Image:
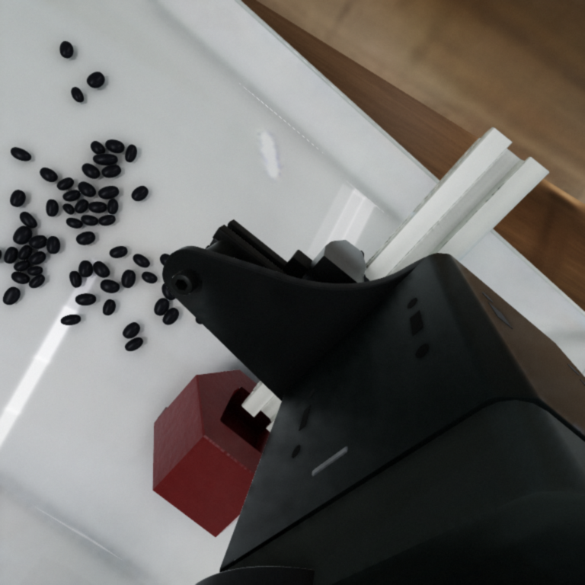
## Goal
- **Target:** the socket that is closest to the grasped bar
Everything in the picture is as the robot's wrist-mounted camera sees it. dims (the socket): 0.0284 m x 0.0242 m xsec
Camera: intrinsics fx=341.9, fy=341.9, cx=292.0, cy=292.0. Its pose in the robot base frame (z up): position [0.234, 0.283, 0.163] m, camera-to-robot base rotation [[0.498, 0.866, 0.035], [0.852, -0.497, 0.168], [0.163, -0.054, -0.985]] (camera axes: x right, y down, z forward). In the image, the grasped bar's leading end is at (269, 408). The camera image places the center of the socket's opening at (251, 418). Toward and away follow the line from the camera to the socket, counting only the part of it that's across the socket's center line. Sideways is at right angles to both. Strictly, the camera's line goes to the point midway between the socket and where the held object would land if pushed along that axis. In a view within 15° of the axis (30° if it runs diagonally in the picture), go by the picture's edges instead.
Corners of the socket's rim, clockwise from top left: (237, 383), (278, 416), (268, 459), (219, 420)
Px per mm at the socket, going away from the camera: 1.3
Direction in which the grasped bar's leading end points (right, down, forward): [-0.61, 0.73, 0.31]
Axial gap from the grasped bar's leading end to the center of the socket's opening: 7.9 mm
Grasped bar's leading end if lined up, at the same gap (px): (263, 405)
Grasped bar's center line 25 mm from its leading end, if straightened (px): (309, 368)
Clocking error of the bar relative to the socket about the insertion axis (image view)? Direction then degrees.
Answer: CW 8 deg
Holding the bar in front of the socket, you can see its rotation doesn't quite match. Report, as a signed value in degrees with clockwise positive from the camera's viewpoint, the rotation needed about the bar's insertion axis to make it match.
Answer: -8 degrees
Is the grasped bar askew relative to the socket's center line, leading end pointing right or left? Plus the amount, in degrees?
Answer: 1° right
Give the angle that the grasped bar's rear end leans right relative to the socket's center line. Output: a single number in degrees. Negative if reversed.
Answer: -1
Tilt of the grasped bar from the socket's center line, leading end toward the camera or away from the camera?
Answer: Away
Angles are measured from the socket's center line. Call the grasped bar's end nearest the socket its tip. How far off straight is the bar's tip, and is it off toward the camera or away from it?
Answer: 5°, away from the camera
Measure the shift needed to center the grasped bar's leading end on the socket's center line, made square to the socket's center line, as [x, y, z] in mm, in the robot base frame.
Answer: [-2.7, -1.5, 1.4]
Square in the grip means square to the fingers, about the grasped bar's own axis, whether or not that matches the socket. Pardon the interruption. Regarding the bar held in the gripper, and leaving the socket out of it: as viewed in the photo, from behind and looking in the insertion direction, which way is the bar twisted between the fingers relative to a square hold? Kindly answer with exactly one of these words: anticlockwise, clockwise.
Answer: clockwise
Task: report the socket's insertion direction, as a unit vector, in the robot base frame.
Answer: [0.31, -0.87, -0.37]
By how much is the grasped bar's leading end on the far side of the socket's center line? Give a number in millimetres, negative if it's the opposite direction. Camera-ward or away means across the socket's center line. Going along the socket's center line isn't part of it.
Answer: 2.3
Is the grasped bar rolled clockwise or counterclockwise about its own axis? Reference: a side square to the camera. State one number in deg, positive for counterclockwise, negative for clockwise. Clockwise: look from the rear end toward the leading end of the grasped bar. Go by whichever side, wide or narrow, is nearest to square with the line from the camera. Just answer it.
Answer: 7
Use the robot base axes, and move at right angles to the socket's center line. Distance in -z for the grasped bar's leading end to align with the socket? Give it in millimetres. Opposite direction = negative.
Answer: -1.4
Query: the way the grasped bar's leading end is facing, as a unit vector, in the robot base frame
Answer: [0.34, -0.83, -0.45]
